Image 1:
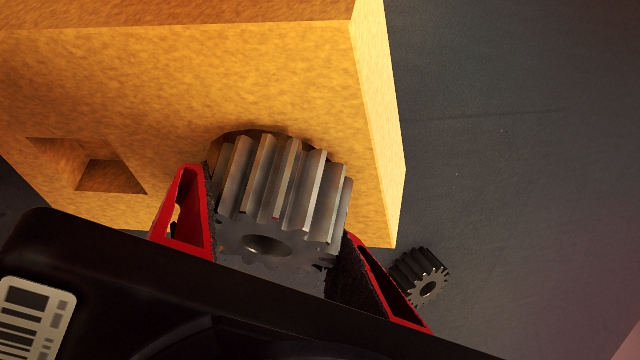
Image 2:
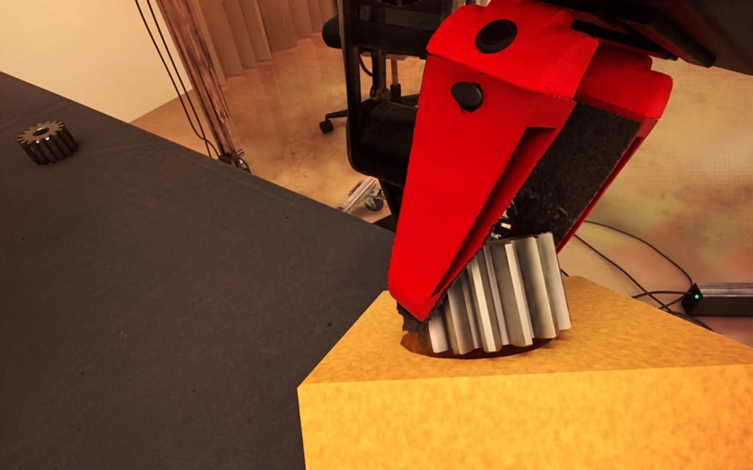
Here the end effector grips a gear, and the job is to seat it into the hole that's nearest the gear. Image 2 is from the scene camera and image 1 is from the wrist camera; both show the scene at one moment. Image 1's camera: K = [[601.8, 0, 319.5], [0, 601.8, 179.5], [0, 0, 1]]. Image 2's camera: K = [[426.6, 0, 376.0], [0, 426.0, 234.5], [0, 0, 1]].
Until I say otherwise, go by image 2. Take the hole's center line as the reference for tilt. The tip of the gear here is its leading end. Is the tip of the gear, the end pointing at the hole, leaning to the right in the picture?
Yes
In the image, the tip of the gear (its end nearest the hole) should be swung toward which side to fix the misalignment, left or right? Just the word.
left
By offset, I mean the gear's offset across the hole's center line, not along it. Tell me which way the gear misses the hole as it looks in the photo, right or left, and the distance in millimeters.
Right, 6 millimeters
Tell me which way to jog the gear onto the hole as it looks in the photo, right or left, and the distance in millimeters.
Left, 6 millimeters
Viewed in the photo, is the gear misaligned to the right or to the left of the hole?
Right
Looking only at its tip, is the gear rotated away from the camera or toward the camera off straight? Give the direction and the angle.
Toward the camera, 2°
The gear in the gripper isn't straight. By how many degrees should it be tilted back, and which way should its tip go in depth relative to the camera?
2°, tip away from the camera
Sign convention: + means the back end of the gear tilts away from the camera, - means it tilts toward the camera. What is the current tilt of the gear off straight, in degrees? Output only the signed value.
+2
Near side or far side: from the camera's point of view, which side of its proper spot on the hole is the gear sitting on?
Near side
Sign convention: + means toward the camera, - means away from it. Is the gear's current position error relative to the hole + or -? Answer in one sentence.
The error is +.
